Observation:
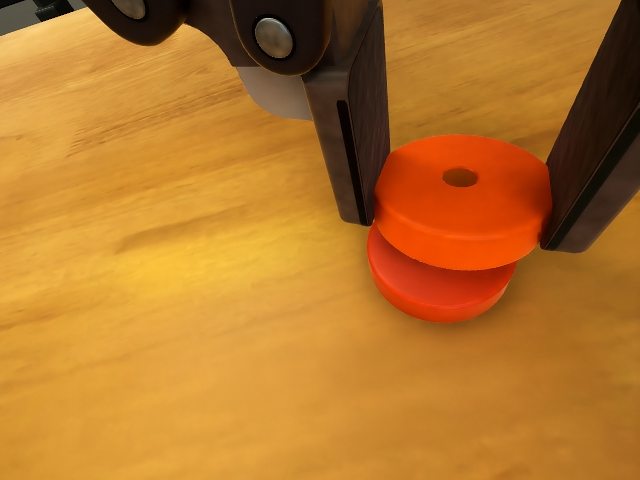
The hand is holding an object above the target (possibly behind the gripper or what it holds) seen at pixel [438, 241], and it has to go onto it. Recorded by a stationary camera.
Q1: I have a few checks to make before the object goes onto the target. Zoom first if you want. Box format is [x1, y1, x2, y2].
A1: [300, 70, 610, 380]
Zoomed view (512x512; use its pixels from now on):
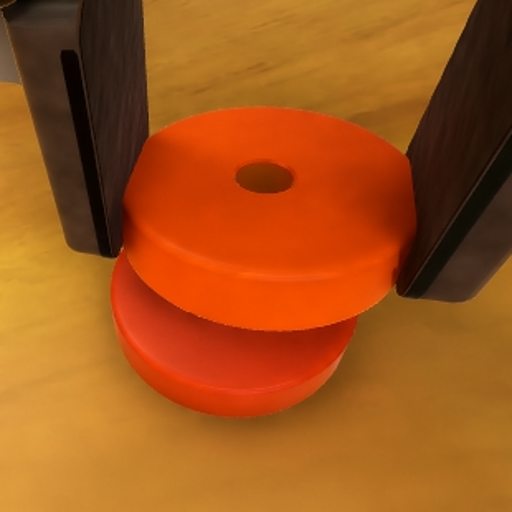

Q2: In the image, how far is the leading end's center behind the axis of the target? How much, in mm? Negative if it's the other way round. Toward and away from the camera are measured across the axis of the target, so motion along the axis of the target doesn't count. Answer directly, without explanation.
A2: 1.8

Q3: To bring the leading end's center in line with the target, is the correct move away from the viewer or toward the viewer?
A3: Toward

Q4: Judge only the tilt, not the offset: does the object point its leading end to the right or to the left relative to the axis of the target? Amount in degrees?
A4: 0°

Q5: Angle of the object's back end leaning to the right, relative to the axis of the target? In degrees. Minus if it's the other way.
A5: 0

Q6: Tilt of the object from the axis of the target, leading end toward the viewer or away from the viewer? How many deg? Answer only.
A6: Toward, 11°

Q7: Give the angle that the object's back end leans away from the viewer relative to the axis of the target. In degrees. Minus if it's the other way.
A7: 11
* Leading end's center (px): (253, 233)
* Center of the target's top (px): (228, 282)
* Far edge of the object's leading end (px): (263, 159)
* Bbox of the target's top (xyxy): [110, 194, 361, 393]
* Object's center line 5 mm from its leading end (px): (259, 204)
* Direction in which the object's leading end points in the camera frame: [0.13, 0.70, 0.70]
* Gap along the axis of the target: 10.4 mm
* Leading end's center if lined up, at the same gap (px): (234, 240)
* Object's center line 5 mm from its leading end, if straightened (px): (258, 209)
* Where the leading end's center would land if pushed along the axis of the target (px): (246, 275)
